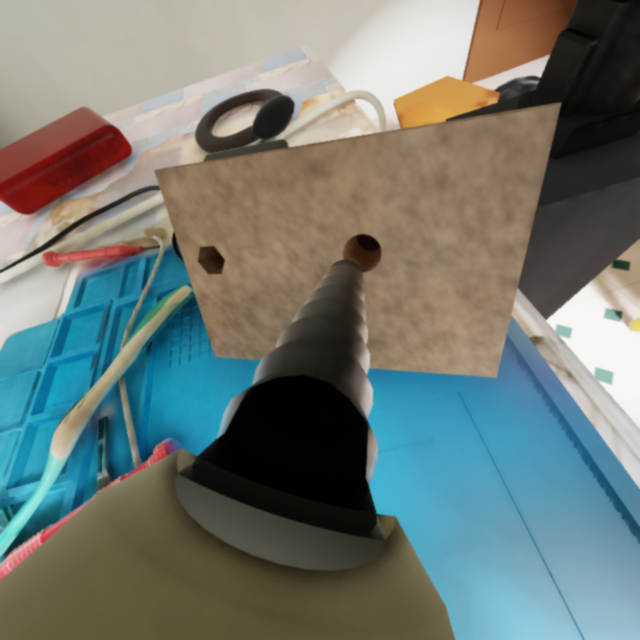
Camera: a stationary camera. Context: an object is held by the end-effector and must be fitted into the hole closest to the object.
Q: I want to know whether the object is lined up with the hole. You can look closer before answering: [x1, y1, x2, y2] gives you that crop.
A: [250, 150, 470, 370]
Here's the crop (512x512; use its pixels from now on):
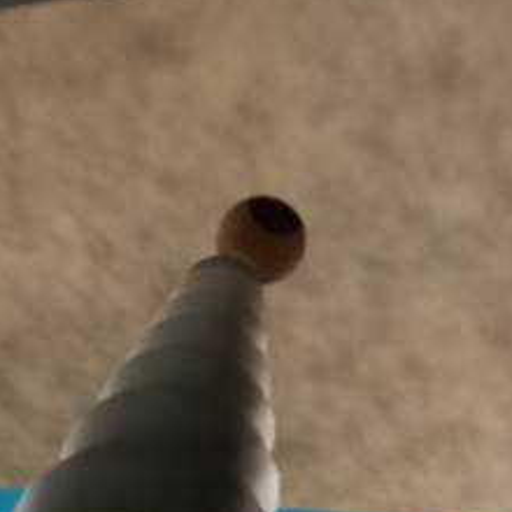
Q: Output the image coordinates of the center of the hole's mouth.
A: [260, 242]
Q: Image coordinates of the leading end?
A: [221, 295]
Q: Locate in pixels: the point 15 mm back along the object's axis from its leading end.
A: [195, 386]
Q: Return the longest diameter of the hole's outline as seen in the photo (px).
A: 90 px
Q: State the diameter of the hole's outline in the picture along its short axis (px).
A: 88 px
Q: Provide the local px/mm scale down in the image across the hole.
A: 7.8
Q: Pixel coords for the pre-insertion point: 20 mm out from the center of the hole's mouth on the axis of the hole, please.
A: [236, 288]
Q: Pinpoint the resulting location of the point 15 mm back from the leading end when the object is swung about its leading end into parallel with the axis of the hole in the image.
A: [175, 375]
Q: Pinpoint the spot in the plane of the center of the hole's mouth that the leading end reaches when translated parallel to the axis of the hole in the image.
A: [268, 212]
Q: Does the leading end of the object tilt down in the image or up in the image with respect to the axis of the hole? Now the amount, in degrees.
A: up, 2°
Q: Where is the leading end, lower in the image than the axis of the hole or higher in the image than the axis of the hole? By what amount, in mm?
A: higher, 4 mm
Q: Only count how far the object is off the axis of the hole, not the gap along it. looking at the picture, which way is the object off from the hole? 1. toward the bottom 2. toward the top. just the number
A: 2
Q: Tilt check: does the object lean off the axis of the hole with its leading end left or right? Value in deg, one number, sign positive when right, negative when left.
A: -4
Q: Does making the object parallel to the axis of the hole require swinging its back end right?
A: no
